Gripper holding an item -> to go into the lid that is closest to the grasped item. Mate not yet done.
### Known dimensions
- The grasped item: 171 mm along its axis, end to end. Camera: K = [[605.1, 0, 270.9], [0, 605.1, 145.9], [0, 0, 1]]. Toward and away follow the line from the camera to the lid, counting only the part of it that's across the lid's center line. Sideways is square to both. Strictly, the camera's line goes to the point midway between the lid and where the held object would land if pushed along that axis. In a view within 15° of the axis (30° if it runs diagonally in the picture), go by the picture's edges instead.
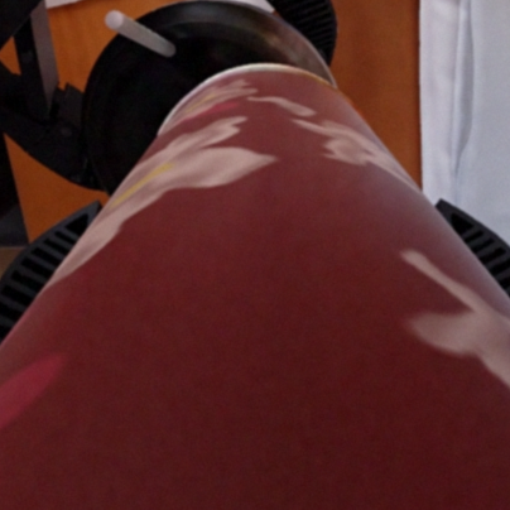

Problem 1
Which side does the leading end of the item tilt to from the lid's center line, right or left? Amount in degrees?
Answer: 6.6° left
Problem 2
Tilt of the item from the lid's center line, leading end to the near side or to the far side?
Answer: Far side
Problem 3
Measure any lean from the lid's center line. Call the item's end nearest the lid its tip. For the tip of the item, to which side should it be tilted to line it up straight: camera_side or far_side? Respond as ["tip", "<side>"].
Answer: ["tip", "camera_side"]
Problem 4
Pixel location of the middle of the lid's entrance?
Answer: [206, 144]
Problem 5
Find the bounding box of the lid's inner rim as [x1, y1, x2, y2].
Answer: [105, 38, 312, 238]
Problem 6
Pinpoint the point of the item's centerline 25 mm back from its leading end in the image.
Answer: [266, 203]
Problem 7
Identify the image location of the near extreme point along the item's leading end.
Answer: [312, 73]
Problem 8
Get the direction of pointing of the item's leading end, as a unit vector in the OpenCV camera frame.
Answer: [-0.02, -0.33, 0.94]
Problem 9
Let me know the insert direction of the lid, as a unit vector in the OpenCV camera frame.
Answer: [0.11, -0.33, 0.94]
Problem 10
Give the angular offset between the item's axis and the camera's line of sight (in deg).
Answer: 21.6
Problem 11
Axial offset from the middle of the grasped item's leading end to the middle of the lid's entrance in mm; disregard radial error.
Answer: 17.6 mm
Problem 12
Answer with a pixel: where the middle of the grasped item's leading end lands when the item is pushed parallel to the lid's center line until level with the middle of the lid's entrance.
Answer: [272, 148]
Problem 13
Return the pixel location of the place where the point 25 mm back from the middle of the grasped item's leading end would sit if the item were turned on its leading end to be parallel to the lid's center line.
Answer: [254, 203]
